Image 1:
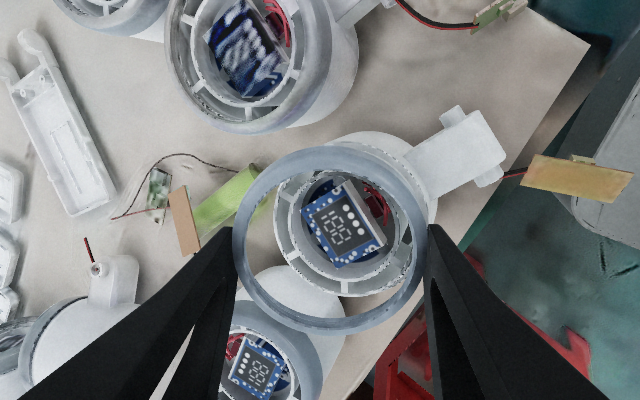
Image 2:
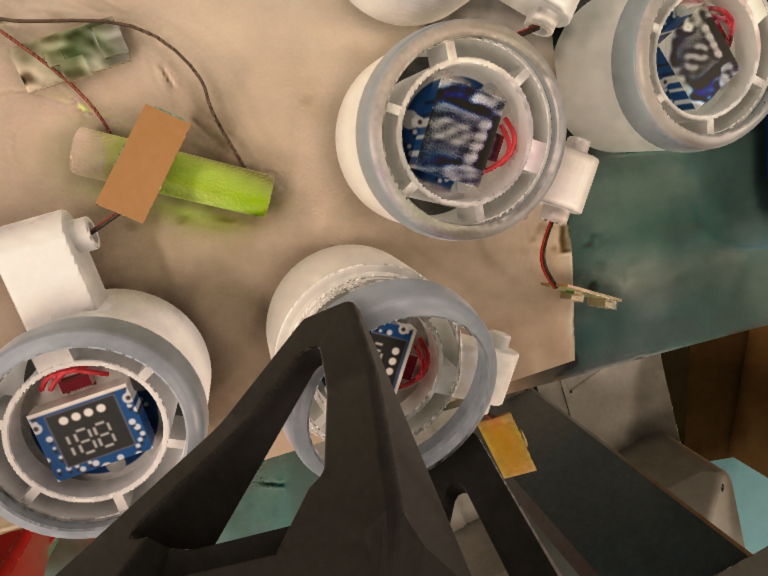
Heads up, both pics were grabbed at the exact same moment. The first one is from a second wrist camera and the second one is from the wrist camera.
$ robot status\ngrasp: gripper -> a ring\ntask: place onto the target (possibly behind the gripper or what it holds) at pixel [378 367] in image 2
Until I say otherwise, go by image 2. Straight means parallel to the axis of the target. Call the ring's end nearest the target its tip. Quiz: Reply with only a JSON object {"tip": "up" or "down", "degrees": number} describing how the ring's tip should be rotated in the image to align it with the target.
{"tip": "down", "degrees": 14}

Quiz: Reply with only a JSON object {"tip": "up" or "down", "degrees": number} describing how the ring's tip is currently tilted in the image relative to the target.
{"tip": "up", "degrees": 14}

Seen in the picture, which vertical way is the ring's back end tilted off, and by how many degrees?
Down, 14°

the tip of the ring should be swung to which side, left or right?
right

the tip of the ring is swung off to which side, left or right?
left
